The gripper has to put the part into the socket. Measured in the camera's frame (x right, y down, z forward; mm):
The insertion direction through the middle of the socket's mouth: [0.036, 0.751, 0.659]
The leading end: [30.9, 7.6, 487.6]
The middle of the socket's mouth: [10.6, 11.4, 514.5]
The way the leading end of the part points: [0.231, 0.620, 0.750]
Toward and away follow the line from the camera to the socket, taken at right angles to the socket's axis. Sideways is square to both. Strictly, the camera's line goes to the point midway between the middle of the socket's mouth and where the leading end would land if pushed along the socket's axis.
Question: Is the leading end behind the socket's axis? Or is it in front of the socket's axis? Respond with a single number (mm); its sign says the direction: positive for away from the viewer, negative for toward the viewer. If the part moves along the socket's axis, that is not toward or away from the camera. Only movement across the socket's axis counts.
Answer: -17
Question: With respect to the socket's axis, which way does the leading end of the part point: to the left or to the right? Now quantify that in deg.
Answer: Right, 11°
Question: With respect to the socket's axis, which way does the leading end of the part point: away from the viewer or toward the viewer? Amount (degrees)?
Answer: Away, 9°
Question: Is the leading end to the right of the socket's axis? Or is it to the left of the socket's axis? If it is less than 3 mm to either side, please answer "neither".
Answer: Right
